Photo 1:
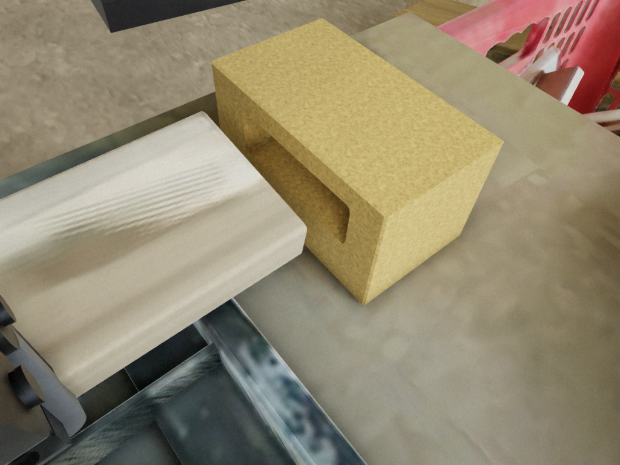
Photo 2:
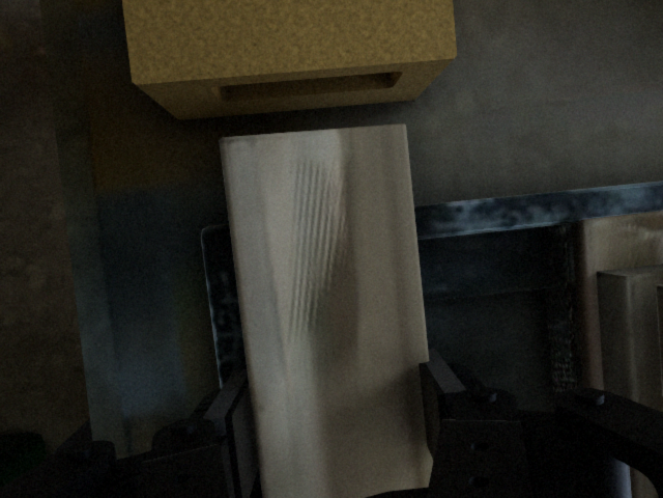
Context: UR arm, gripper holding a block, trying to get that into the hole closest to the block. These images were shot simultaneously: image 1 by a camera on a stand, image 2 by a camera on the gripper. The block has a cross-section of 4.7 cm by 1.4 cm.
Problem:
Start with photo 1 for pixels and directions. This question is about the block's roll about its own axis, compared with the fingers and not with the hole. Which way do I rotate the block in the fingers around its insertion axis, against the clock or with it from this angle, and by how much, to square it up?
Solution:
Against the clock, 11°

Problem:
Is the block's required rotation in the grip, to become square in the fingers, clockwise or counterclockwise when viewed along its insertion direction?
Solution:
Counterclockwise

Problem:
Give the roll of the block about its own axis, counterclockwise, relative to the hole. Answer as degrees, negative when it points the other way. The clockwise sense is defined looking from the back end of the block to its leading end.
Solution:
-7

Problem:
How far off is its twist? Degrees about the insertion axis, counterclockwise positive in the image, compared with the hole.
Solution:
-7

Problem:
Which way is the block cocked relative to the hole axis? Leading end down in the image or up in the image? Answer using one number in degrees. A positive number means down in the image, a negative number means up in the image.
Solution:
0

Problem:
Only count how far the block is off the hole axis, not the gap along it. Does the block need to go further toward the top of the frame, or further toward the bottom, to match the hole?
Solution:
Further toward the bottom

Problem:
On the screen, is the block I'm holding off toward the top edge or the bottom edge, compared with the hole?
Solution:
top

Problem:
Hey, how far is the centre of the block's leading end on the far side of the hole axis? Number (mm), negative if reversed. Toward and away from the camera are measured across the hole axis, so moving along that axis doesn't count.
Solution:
-4.6

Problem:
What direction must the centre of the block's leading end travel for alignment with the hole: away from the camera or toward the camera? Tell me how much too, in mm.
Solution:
Away, 4.6 mm
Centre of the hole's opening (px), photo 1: [291, 175]
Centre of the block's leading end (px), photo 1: [251, 180]
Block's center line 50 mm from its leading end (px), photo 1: [72, 276]
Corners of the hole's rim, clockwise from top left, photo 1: [242, 109], [350, 208], [344, 245], [245, 149]
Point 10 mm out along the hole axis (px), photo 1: [263, 190]
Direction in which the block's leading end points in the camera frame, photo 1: [0.77, -0.48, 0.42]
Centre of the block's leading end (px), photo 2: [312, 135]
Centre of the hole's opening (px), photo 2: [307, 87]
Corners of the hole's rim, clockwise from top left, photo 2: [209, 87], [404, 70], [392, 87], [220, 102]
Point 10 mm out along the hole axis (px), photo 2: [311, 125]
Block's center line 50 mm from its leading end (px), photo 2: [333, 325]
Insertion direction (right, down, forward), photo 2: [-0.10, -0.99, -0.07]
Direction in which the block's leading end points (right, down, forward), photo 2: [-0.11, -0.99, -0.06]
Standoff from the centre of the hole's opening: 13.6 mm
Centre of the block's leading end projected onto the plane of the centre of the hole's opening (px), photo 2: [306, 81]
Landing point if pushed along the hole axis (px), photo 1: [291, 159]

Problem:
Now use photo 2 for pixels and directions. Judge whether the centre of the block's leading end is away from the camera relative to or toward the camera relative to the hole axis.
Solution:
Toward

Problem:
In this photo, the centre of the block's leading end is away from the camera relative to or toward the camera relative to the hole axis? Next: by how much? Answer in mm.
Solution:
Toward, 6.1 mm

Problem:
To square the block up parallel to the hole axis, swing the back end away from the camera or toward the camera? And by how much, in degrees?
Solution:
0°

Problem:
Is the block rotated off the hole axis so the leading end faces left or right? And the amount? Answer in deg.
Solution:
Left, 1°
